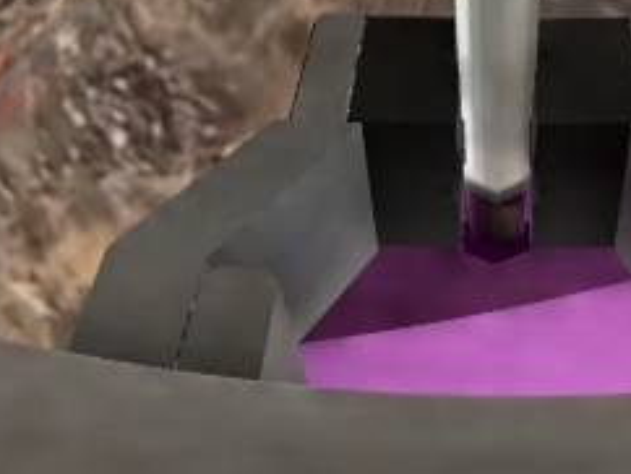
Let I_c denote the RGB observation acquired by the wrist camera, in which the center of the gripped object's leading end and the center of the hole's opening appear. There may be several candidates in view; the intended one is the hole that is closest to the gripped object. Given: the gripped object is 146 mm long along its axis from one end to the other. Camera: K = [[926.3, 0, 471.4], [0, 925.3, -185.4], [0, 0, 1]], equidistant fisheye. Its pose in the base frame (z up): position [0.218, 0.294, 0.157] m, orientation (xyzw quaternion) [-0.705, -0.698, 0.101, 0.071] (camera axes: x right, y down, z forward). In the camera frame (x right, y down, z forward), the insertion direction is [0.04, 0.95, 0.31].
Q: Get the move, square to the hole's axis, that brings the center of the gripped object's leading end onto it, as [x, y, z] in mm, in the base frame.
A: [0.1, -0.3, 0.2]
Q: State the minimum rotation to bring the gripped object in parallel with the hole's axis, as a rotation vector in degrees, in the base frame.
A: [1, -17, 1]
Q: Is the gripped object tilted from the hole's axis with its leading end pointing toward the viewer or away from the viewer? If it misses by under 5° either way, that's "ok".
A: away
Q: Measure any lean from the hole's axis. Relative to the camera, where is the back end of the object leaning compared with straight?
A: Toward the camera
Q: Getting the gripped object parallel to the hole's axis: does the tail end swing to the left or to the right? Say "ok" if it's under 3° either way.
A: ok
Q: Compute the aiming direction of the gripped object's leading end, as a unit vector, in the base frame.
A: [0.65, -0.02, -0.76]
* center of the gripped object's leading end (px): (497, 226)
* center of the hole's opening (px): (495, 235)
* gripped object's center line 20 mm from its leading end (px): (497, 138)
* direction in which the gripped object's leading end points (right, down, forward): [0.02, 0.81, 0.58]
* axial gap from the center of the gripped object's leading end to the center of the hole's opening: 1 mm
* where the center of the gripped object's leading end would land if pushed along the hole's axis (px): (497, 234)
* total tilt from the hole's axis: 17°
